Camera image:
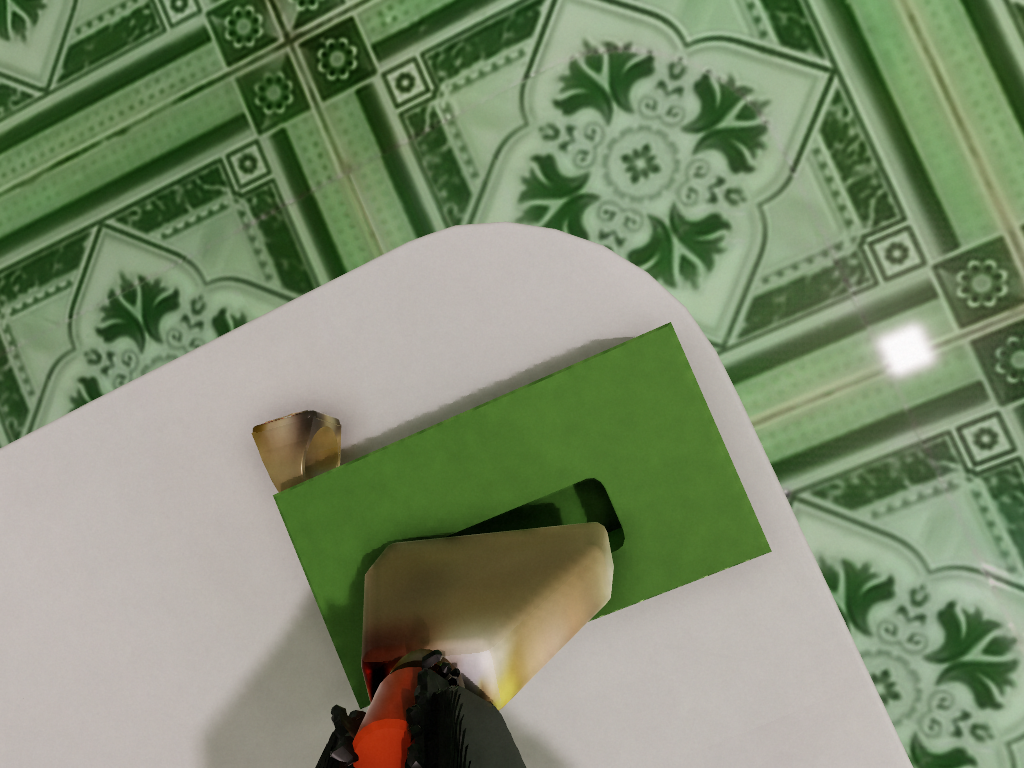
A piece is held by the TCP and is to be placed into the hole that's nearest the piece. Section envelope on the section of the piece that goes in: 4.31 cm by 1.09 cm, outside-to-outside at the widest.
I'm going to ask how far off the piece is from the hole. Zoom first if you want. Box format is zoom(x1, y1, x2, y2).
zoom(370, 348, 790, 768)
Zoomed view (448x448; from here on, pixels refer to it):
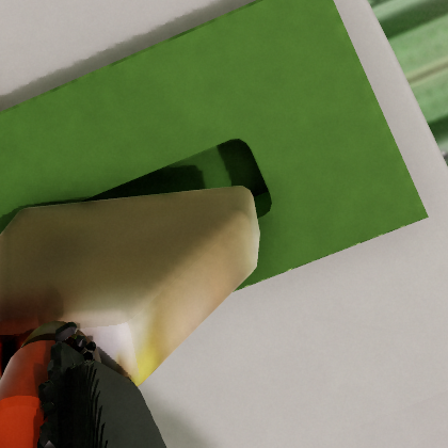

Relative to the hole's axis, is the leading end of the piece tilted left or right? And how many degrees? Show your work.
Leading end at [137, 221]
50 mm back along its center line: [40, 393]
If it were straight, that would be at [62, 314]
The difference has a component of 24.9 px left
At about 8.16 px/mm, that's 24.9 / 8.16 = 3.1 mm
Its back end leans asin(3.1 / 50) = 4° that way, so its leading end points right
Answer: Right, 4°

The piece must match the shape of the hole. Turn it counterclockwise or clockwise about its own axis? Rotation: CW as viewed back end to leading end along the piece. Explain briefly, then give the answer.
Across its leading end, its midline runs from [25, 232] to [256, 210]
Matched to the hole, that would run from [35, 259] to [247, 181]
So it's rolled about 14° clockwise
Answer: Counterclockwise

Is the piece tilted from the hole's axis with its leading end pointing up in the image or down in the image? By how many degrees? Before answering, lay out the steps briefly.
Leading end at [137, 221]
50 mm back along its center line: [40, 393]
If it were straight, that would be at [62, 314]
The difference has a component of 84.3 px down in the image
At about 8.36 px/mm, that's 84.3 / 8.36 = 10.1 mm
Its back end leans asin(10.1 / 50) = 12° that way, so its leading end points up in the image
Answer: Up, 12°

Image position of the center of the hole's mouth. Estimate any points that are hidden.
[138, 221]

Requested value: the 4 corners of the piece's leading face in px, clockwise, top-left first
[19, 205], [251, 181], [262, 238], [31, 259]

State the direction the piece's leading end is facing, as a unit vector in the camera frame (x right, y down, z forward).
[0.22, -0.22, 0.95]

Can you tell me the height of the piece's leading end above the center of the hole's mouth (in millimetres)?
2.9 mm

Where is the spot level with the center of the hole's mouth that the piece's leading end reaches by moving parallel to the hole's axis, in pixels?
[140, 218]
